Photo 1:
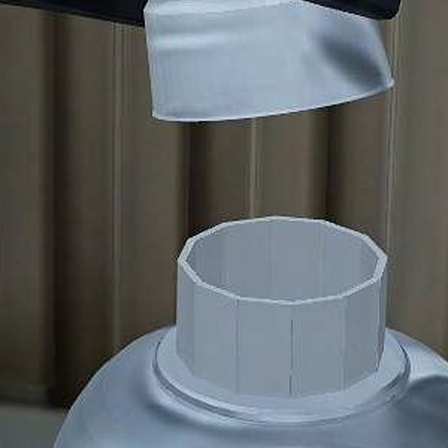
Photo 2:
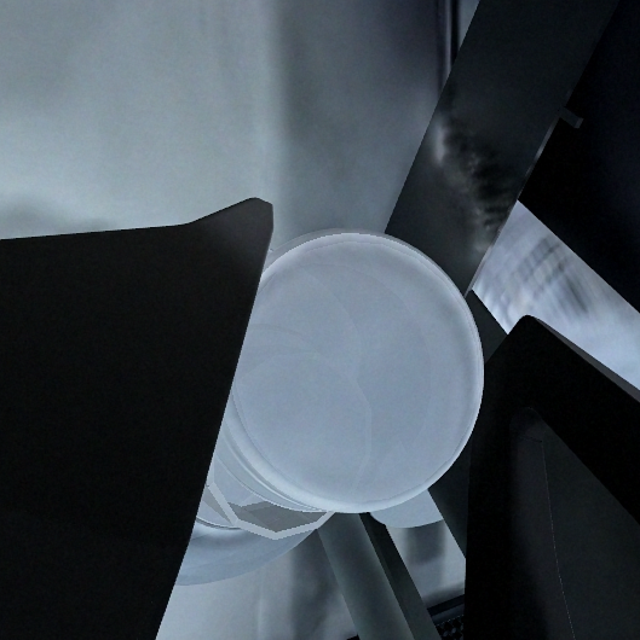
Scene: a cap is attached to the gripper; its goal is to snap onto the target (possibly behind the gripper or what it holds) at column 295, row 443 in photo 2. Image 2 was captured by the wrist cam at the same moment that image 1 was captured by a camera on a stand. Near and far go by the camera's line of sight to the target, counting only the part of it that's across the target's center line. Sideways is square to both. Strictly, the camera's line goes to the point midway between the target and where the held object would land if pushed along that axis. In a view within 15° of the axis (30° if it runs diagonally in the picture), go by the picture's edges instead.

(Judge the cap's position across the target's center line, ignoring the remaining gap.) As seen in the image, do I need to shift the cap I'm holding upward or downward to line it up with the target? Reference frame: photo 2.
downward
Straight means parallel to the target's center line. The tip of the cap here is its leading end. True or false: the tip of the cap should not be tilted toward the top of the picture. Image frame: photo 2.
False
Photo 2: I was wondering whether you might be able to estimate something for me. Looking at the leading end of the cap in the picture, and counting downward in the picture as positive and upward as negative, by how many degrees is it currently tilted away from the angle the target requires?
+6°
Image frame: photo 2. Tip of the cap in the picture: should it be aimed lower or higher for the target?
higher
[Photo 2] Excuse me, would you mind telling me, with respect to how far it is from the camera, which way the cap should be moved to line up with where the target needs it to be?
Farther from the camera
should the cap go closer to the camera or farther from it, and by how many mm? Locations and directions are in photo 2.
farther from the camera, 11.7 mm
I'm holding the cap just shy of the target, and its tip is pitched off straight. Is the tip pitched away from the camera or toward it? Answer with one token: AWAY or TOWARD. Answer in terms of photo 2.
AWAY
